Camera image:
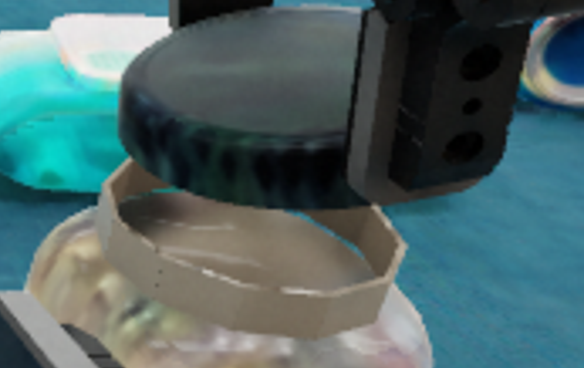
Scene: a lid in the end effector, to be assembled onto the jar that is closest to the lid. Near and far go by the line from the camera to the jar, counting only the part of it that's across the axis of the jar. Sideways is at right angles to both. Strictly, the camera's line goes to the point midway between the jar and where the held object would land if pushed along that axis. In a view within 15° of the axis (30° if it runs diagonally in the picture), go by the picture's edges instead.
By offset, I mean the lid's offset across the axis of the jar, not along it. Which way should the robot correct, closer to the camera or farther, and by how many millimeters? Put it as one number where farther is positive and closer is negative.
-7.1 mm
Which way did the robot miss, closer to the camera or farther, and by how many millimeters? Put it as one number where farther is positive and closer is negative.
+7.1 mm
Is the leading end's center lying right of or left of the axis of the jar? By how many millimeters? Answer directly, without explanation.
right, 1.5 mm
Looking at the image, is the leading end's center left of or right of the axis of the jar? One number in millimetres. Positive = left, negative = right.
-1.5
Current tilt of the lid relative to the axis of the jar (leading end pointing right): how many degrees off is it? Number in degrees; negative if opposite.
9
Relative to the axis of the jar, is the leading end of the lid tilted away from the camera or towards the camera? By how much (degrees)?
away, 7°
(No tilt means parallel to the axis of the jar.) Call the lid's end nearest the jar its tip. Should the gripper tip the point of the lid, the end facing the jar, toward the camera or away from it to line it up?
Toward the camera
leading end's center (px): [282, 125]
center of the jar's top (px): [247, 212]
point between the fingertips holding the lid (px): [300, 97]
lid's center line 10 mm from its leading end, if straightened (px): [295, 84]
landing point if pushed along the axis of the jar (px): [258, 200]
